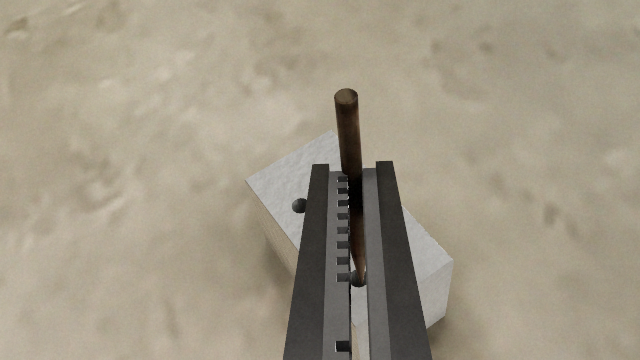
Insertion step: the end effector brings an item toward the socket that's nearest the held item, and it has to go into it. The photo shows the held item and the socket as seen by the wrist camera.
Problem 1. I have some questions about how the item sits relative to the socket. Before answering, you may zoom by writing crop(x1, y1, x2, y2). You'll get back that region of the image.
crop(300, 230, 400, 330)
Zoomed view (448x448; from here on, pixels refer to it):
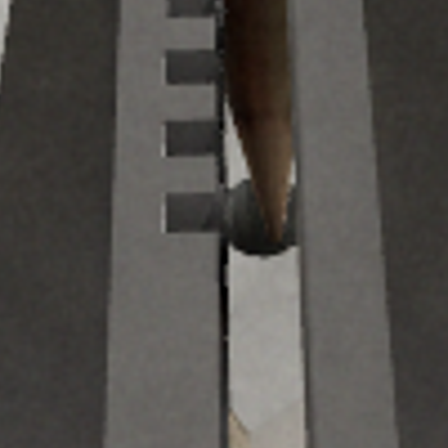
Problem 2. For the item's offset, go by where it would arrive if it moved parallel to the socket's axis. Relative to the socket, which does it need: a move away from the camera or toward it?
away
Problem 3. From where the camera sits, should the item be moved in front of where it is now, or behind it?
behind
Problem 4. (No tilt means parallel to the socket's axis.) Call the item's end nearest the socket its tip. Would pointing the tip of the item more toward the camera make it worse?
Yes
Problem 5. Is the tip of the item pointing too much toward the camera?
Yes
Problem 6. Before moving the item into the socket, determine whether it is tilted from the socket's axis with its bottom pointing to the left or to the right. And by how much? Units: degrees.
0.9° left
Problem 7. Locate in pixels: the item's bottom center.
(275, 237)
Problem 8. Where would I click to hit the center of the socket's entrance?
(262, 216)
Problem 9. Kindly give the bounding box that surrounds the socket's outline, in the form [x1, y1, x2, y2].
[218, 175, 307, 257]
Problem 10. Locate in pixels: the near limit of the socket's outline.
(267, 257)
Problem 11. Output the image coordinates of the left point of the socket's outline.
(217, 221)
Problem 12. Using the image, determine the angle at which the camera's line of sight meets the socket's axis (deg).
26.4
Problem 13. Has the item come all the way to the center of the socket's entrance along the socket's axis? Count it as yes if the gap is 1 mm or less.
Yes
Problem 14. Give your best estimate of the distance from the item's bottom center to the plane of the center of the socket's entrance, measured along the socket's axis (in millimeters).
0.3
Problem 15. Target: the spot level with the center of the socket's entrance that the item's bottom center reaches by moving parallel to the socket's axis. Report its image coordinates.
(275, 239)
